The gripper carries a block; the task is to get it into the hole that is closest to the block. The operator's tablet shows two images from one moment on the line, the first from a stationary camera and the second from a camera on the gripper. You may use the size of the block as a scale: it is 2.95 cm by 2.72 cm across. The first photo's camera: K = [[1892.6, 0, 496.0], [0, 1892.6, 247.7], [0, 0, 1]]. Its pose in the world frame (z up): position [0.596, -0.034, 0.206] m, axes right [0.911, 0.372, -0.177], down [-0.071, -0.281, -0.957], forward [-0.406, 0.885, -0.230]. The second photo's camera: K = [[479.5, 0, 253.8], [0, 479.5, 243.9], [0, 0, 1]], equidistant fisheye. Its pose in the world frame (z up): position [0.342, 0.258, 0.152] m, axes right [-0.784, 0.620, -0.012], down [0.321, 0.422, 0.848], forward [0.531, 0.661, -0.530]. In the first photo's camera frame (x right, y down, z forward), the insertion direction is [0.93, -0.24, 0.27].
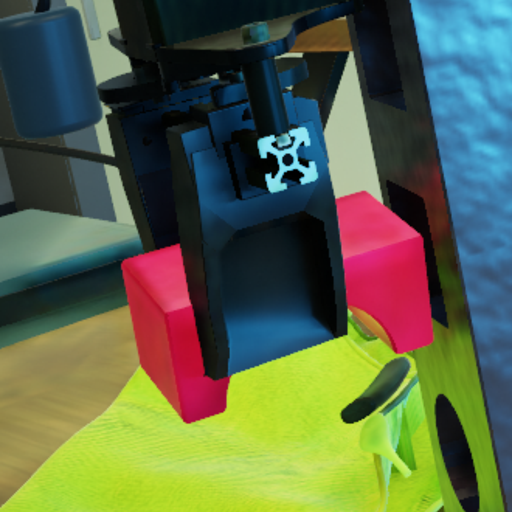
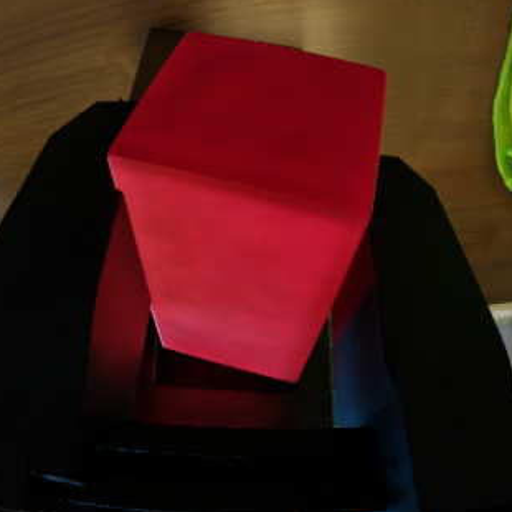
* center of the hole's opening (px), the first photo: (416, 252)
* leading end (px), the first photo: (400, 265)
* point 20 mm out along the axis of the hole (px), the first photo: (330, 274)
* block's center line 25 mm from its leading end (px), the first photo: (298, 296)
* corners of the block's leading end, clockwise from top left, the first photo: (366, 187), (423, 234), (435, 344), (379, 293)
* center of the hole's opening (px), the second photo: (229, 326)
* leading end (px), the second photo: (244, 310)
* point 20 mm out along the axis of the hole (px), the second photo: (244, 287)
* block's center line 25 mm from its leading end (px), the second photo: (250, 250)
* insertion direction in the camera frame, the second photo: [-0.19, 0.52, 0.83]
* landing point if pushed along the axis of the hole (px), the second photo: (242, 317)
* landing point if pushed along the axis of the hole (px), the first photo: (415, 261)
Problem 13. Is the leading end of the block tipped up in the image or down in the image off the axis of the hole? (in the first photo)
up
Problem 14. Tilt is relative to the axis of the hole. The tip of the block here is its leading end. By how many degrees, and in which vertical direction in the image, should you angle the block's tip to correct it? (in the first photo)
3° down
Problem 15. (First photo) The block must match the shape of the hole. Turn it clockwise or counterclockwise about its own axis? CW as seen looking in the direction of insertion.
counterclockwise
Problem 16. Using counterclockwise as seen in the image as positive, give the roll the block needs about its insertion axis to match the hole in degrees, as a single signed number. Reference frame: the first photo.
14
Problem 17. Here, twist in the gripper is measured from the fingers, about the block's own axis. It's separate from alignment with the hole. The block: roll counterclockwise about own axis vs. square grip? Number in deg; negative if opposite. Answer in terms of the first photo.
-14
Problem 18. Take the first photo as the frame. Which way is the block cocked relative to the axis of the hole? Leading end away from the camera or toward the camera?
away
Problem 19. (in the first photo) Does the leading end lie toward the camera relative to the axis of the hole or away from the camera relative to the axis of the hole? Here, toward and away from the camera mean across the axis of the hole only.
away
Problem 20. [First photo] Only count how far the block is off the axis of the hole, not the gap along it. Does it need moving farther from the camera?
No.
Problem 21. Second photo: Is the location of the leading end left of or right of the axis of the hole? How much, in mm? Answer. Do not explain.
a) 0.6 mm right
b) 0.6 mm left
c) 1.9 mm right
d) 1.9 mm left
c
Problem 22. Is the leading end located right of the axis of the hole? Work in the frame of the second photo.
yes
